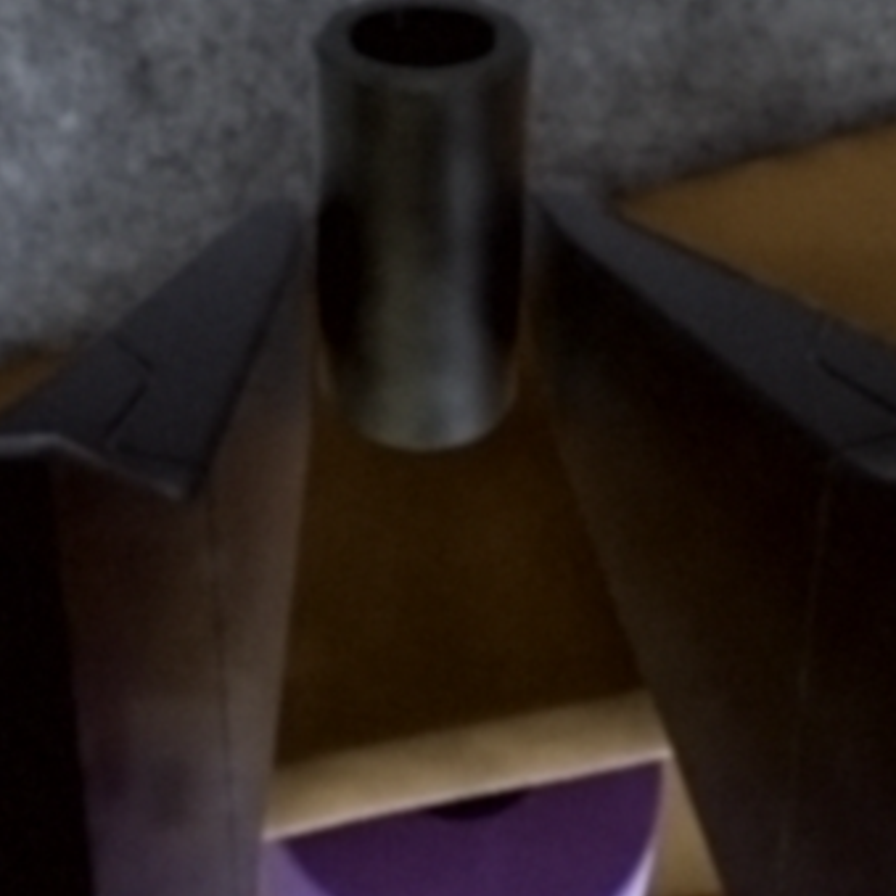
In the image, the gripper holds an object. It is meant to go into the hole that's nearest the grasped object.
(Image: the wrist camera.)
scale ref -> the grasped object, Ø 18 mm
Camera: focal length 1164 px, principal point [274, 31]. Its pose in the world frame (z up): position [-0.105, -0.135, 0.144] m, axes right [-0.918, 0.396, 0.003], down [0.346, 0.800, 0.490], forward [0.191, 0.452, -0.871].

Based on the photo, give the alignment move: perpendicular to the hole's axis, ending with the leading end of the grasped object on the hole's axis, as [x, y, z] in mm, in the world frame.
[-5.4, 2.1, -1.1]
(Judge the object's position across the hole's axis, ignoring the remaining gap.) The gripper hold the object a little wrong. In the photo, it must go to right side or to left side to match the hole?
Right side
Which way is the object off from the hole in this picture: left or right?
left
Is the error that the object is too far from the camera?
No
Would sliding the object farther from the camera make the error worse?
No
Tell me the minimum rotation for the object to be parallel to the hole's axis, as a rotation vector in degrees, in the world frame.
[-5, 2, 0]
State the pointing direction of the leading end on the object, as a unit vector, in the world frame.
[0.36, 0.93, 0.09]
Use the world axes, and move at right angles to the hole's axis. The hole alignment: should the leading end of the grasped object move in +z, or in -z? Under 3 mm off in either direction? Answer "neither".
neither
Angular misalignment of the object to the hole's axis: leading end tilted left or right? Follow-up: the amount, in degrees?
right, 1°
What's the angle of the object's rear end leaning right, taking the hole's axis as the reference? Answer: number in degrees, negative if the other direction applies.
-1
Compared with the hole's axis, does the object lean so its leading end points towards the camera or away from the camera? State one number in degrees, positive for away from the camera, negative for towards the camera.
-5
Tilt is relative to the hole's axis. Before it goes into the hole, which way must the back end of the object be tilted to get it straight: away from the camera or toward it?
The back end must be tilted 5° toward the camera.
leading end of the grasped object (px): [416, 383]
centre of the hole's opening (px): [451, 719]
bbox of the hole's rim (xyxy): [358, 633, 545, 818]
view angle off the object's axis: 49°
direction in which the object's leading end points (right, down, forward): [0.04, 0.91, 0.41]
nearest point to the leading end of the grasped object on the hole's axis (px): [477, 372]
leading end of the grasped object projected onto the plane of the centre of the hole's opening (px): [402, 730]
